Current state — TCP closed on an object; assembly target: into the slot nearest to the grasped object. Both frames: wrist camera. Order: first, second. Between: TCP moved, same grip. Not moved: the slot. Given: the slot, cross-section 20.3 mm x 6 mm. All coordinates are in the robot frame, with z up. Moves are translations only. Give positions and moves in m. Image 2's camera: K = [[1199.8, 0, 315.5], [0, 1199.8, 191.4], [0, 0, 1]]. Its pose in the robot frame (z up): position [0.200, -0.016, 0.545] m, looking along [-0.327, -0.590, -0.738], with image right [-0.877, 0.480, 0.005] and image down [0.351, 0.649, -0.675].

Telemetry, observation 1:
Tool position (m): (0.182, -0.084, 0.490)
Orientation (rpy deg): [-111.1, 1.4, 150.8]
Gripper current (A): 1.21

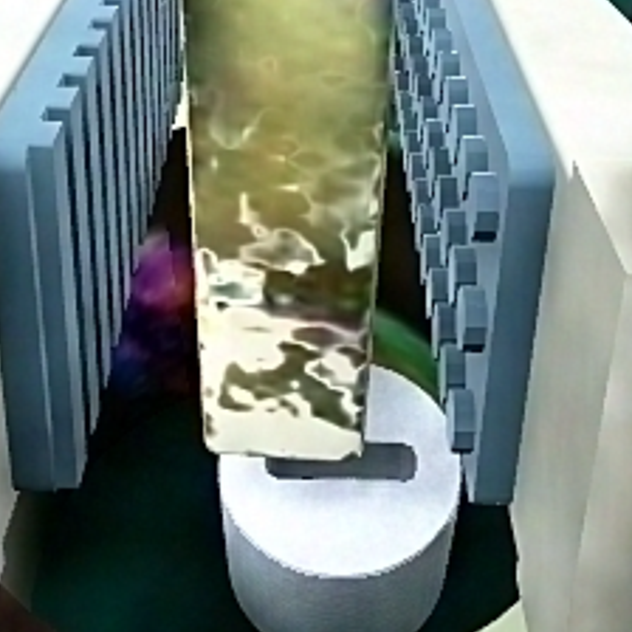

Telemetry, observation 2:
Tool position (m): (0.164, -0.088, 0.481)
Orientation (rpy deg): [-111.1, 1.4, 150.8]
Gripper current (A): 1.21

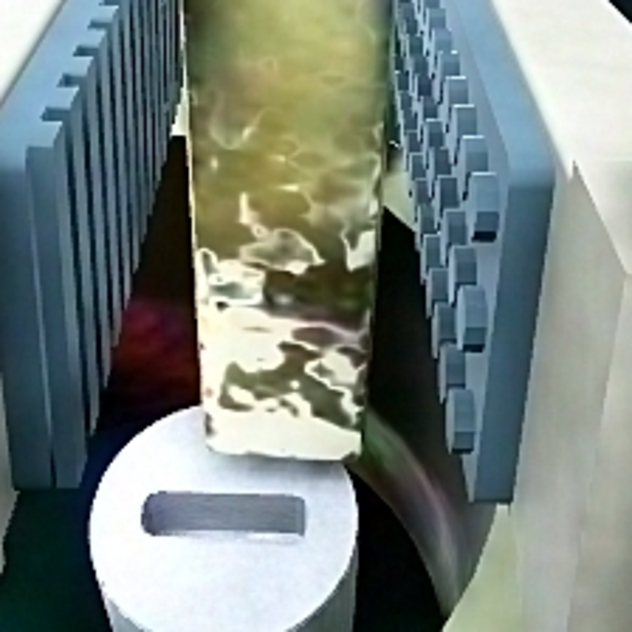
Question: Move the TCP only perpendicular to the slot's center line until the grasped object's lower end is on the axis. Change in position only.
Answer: (0.010, 0.003, 0.000)

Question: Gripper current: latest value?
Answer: 1.21 A

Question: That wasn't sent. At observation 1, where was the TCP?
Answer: (0.182, -0.084, 0.490)

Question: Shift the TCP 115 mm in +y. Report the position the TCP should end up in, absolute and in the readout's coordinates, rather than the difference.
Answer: (0.164, 0.027, 0.481)
